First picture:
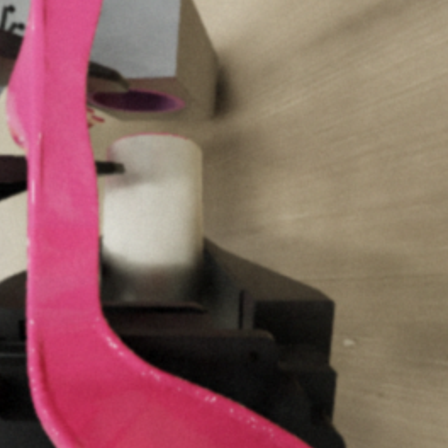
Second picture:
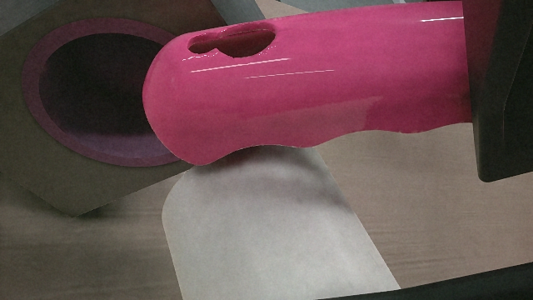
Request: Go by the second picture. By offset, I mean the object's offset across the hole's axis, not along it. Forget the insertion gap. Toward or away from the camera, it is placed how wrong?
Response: Too far away from the camera
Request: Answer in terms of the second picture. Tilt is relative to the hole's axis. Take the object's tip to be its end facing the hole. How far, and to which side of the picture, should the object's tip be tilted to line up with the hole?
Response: 16.8° to the right
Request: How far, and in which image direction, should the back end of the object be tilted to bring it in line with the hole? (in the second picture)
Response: 16.8° to the left
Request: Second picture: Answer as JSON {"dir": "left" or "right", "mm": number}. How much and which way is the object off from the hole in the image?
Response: {"dir": "right", "mm": 33}
